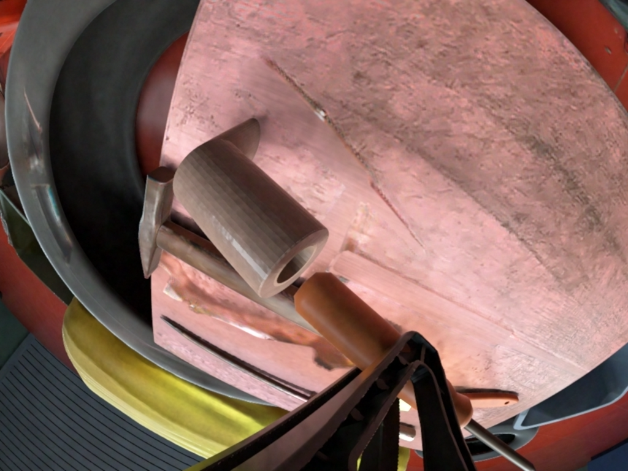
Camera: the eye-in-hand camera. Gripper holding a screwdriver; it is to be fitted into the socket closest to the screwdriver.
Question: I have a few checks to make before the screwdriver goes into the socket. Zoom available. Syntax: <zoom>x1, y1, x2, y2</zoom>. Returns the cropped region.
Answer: <zoom>150, 210, 380, 440</zoom>
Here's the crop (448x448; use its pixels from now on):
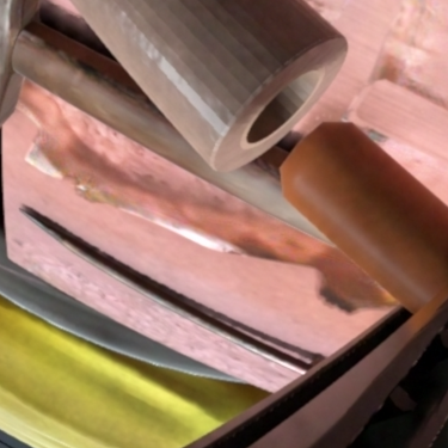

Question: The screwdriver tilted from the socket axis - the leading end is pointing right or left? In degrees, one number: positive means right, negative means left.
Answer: -2

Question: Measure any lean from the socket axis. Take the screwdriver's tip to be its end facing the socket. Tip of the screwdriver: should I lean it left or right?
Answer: Right.

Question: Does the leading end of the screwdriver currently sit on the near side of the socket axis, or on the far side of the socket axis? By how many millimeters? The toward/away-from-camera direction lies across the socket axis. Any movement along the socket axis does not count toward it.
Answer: Near side, 12.5 mm

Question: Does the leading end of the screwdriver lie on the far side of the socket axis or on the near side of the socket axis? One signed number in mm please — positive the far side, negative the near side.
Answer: -12.5

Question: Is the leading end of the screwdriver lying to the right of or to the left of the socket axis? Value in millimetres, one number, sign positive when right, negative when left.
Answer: -2.4

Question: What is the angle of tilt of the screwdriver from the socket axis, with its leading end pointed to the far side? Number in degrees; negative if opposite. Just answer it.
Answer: -13

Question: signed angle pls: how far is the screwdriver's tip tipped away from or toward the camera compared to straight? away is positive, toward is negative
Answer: -13°

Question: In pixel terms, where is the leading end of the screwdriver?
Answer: (298, 142)

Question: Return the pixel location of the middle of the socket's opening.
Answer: (283, 107)

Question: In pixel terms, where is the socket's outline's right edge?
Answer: (319, 72)

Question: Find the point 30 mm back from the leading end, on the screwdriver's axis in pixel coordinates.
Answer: (436, 264)

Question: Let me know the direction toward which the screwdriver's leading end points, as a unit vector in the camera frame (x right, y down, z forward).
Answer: [-0.74, -0.67, 0.06]

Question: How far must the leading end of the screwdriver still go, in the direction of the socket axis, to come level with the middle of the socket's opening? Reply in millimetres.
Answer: 9.0 mm

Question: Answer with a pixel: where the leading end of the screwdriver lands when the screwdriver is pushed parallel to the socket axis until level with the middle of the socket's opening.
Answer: (259, 103)
